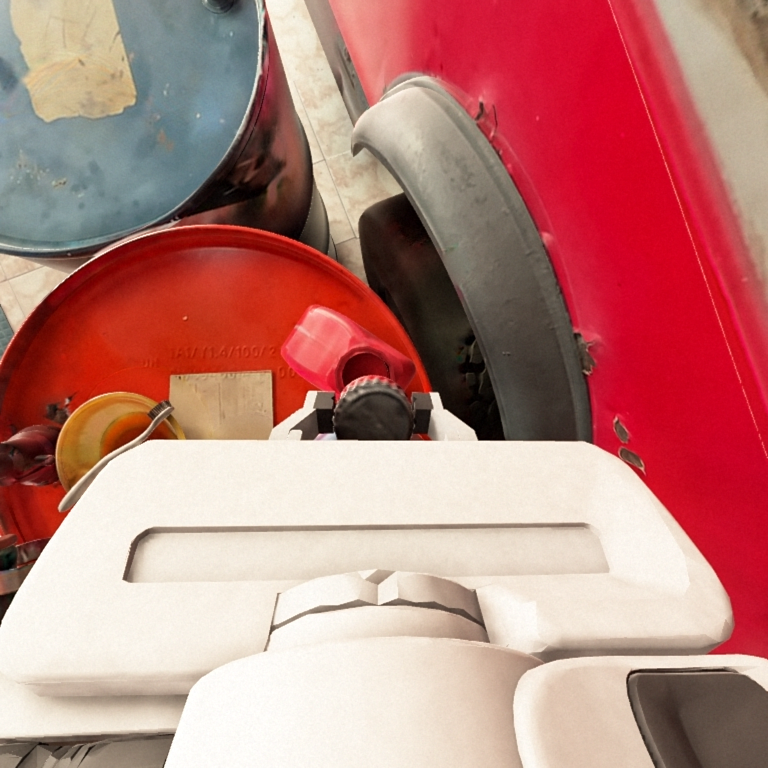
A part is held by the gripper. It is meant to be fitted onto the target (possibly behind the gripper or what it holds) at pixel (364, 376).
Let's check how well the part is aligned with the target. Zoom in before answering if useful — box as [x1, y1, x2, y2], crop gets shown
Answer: [250, 300, 450, 500]
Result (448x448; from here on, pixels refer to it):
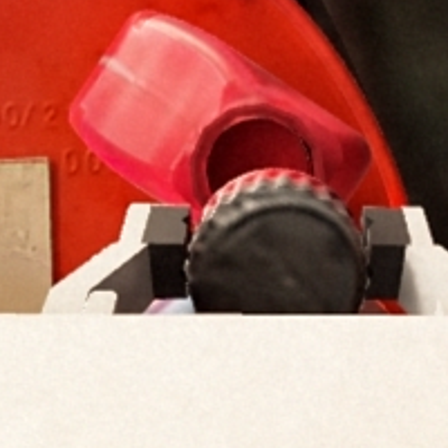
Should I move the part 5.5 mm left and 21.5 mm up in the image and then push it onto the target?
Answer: Not yet. Tilt the part's tail end 5 degrees up in the image, pivoting on its leading end. Then make that move, and push it straight on.
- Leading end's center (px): (276, 253)
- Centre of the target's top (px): (256, 171)
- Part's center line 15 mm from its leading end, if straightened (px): (277, 261)
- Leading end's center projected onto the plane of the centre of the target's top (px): (276, 246)
